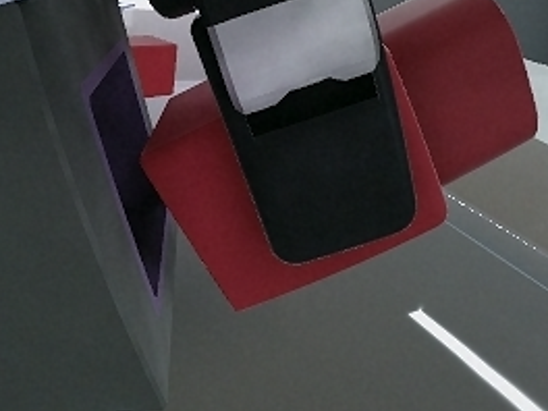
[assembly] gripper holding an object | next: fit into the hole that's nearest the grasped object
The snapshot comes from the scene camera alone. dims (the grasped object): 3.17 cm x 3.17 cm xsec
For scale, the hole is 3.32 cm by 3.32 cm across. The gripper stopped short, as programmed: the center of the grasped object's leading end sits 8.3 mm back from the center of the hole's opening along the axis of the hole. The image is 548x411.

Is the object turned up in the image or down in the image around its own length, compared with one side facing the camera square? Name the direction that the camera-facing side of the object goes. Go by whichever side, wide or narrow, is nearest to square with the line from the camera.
Down
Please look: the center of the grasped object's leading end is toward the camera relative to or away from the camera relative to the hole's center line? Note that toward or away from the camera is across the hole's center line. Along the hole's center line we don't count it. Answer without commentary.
Away
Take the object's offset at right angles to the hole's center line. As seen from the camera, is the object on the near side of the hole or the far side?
far
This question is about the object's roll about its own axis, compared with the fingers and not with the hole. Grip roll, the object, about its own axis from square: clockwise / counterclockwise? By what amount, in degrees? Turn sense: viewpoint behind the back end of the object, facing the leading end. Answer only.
Clockwise, 2 deg
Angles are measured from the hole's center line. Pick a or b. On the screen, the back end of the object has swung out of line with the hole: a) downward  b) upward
b
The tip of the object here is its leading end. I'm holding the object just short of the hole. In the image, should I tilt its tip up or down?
Up
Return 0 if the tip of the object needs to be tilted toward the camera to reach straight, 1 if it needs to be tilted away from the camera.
0
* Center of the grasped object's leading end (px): [199, 197]
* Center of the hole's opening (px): [137, 162]
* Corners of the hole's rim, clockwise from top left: [124, 49], [167, 201], [156, 301], [87, 98]
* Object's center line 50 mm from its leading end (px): [454, 75]
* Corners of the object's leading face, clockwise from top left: [168, 97], [240, 220], [237, 315], [136, 160]
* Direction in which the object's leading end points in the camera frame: [-0.88, 0.44, 0.21]
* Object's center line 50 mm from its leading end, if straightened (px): [456, 134]
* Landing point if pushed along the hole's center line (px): [155, 206]
